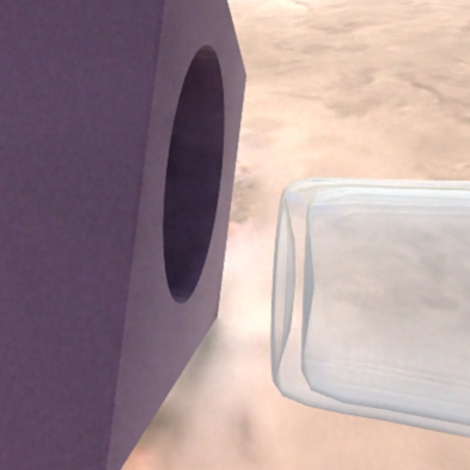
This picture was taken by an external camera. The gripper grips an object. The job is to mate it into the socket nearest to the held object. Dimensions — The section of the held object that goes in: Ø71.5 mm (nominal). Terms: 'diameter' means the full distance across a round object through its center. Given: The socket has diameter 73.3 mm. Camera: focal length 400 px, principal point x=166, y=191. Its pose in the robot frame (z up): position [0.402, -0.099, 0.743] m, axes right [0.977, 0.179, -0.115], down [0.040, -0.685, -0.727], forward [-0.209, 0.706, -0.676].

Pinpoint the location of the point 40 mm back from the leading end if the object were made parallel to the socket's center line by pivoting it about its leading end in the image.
x=413, y=304

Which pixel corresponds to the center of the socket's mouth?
x=201, y=177

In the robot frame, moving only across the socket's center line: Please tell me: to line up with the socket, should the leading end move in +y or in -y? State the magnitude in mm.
+y, 4 mm

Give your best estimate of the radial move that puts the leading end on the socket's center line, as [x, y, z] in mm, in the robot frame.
[0.4, 3.7, 40.5]

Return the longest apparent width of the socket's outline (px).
260 px

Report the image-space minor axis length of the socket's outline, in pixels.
55 px

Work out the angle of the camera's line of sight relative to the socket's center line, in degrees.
78°

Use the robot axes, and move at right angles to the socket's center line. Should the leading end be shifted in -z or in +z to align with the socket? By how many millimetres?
+z, 41 mm

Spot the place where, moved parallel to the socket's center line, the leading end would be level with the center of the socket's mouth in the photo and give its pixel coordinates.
x=205, y=269

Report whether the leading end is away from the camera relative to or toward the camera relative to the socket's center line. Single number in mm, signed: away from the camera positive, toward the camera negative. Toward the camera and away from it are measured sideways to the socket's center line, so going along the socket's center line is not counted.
28

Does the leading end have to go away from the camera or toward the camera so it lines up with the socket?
toward

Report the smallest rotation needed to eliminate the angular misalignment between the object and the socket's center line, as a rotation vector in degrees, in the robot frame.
[1, 6, 0]

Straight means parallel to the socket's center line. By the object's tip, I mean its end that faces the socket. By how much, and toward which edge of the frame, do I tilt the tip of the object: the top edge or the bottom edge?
4° toward the top edge

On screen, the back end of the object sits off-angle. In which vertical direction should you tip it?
Down

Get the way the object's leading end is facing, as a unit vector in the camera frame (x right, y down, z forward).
[-0.94, -0.03, 0.35]

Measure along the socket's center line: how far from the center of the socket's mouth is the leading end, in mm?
26 mm

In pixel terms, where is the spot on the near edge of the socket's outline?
x=168, y=151

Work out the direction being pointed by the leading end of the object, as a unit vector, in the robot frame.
[-0.99, 0.10, -0.10]

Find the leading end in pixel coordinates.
x=280, y=281

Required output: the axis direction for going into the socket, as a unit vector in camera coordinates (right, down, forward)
[-0.95, -0.11, 0.28]

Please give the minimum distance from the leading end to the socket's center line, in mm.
41 mm
